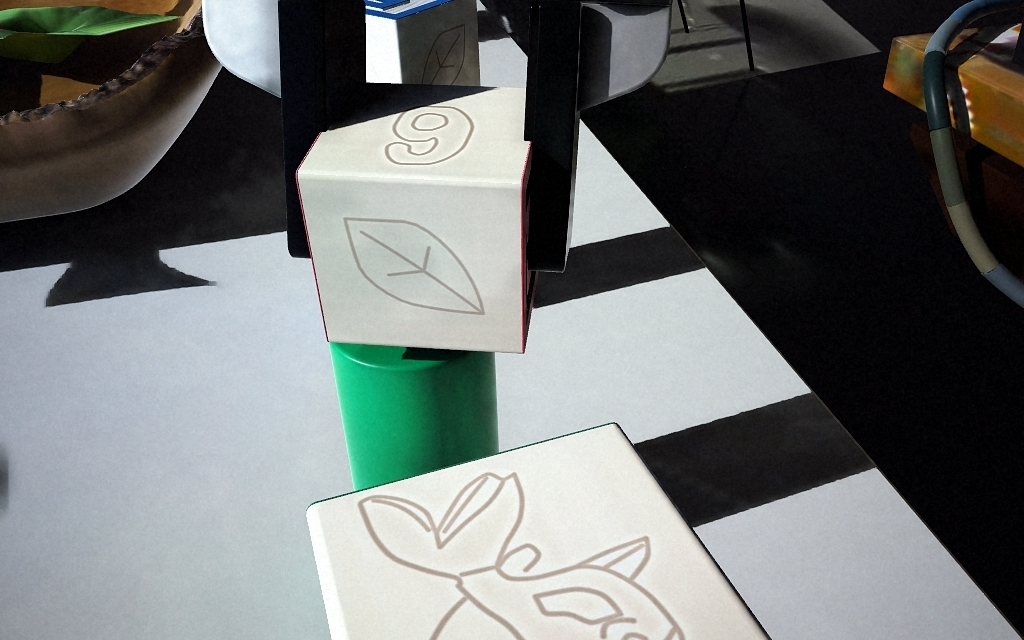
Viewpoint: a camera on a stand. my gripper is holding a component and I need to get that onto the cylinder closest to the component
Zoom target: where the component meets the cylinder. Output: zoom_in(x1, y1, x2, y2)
zoom_in(280, 10, 730, 460)
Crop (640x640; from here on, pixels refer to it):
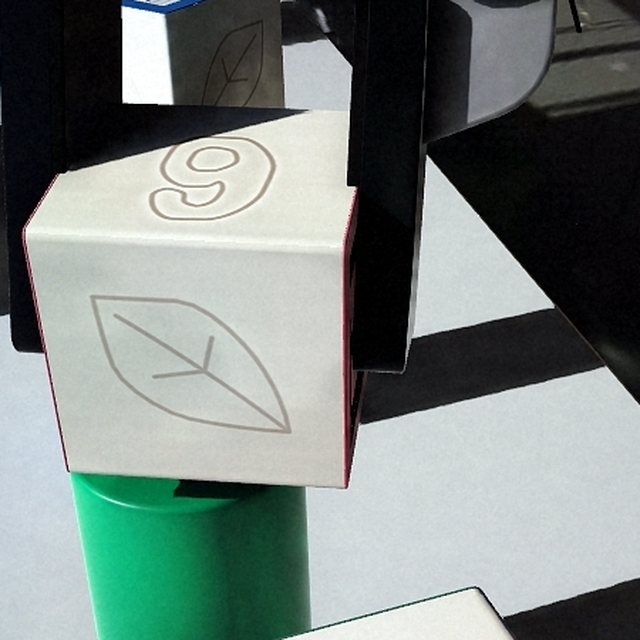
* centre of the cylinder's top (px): [186, 436]
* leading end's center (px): [231, 402]
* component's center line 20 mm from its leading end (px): [219, 251]
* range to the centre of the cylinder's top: 15.6 cm
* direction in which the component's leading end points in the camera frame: [0.01, 0.78, 0.63]
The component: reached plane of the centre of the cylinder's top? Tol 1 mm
no
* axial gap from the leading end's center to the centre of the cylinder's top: 7 mm
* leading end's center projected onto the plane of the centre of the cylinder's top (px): [234, 453]
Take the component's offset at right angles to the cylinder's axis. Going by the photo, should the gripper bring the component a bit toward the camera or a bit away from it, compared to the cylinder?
A bit away from the camera, 5 mm.
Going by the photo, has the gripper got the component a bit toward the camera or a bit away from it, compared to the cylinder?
A bit toward the camera, 5 mm.
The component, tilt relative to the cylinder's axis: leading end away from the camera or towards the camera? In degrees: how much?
away, 5°
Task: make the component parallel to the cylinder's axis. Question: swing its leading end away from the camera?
no
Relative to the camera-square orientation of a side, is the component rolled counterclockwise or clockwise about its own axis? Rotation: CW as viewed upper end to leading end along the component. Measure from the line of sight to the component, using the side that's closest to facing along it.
clockwise
